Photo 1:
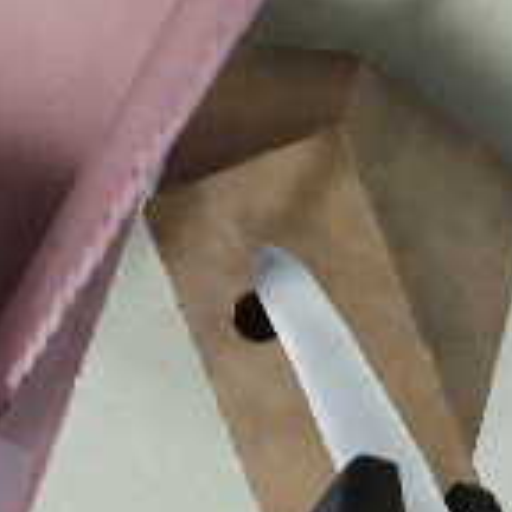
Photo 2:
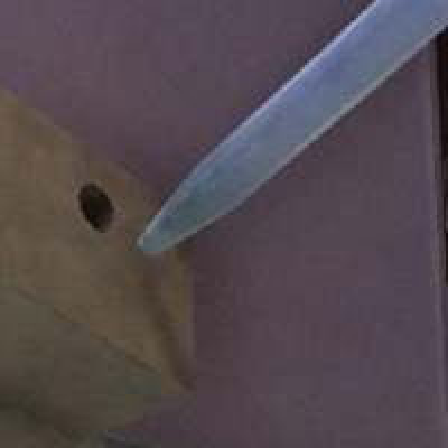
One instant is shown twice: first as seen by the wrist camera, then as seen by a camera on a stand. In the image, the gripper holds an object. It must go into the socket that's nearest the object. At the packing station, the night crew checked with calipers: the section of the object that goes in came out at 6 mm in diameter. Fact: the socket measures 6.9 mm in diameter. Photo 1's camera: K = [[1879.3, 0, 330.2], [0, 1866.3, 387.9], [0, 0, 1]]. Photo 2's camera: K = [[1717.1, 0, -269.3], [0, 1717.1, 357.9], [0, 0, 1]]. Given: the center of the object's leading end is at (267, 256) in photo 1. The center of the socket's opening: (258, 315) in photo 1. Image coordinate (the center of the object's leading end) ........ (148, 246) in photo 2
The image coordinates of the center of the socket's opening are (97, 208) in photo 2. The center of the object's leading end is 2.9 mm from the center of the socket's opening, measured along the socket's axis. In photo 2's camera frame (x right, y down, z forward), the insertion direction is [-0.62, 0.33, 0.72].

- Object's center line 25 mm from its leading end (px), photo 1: (294, 309)
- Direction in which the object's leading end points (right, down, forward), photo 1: [-0.15, -0.30, 0.94]
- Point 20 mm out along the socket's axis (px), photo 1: (258, 309)
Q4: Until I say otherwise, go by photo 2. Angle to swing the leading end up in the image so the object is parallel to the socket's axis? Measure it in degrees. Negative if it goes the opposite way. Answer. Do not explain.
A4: 13
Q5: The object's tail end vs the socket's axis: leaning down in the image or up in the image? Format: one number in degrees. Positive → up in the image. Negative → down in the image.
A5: 13
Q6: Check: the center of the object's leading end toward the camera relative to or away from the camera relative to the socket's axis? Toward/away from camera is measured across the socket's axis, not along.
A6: Away
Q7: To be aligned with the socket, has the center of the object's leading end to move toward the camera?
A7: Yes
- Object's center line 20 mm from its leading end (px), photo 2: (243, 159)
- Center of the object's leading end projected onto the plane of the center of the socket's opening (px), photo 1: (267, 258)
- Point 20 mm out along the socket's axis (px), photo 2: (230, 141)
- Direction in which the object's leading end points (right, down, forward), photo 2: [-0.34, 0.44, 0.83]
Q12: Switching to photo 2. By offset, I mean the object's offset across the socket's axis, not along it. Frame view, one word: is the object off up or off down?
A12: down
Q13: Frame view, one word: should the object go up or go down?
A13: up
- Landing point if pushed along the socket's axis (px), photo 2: (130, 254)
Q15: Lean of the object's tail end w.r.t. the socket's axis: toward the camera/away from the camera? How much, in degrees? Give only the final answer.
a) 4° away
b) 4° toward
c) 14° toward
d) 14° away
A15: c
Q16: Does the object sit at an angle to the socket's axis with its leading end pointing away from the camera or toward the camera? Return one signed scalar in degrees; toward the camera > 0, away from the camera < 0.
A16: -14
